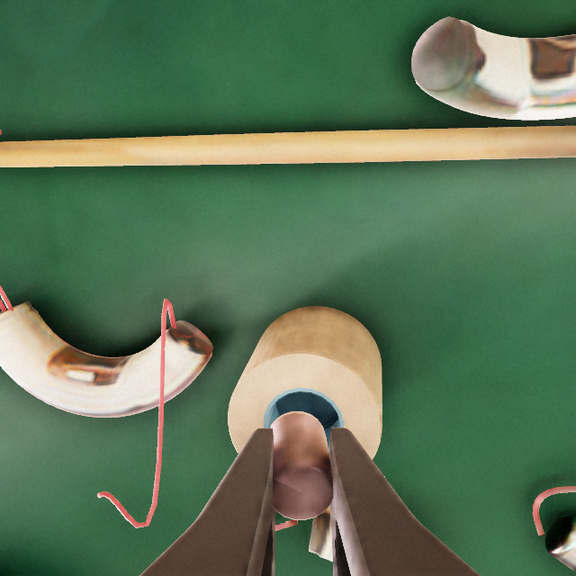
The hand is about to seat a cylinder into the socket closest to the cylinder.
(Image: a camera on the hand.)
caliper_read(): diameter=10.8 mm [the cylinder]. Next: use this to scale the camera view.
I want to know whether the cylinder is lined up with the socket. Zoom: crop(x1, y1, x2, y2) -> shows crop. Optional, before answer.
crop(190, 270, 420, 500)
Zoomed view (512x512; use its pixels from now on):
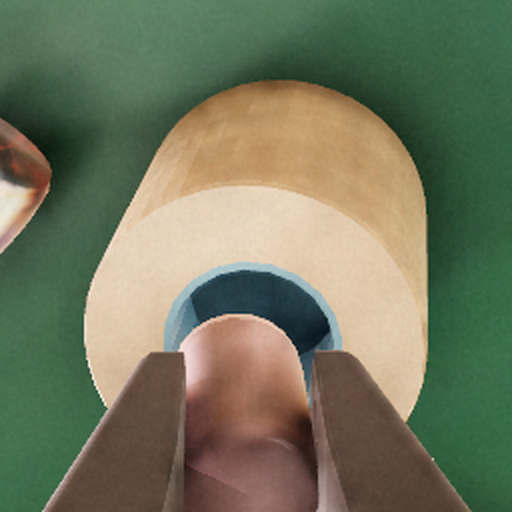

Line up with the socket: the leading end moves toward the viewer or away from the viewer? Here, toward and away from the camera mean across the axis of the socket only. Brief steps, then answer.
Leading end at (236, 368), socket at (252, 345)
Gap along the axis ≈ 10.5 mm
Pushed straight in, it lands at (250, 313)
Its miss has a component of 30.2 px toward the viewer
Scale that way ≈ 9.98 px/mm
Offset = 30.2 / 9.98 = 3.0 mm
Final answer: away

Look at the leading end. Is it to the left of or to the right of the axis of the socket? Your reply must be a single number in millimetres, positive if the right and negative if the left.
-0.9

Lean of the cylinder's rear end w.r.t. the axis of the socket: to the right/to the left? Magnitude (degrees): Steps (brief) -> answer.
Leading end at (236, 368)
10 mm back along its center line: (241, 430)
If it were straight, that would be at (220, 428)
The difference has a component of 20.5 px to the right
At about 12.94 px/mm, that's 20.5 / 12.94 = 1.6 mm
Its rear end leans asin(1.6 / 10) = 9° that way, so its leading end points to the left
Final answer: 9 degrees right

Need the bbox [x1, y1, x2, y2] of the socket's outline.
[172, 270, 333, 417]

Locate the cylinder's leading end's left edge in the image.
(173, 356)

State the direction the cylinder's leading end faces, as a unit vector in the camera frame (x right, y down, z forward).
[-0.03, -0.27, 0.96]

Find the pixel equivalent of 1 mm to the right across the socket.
11.0
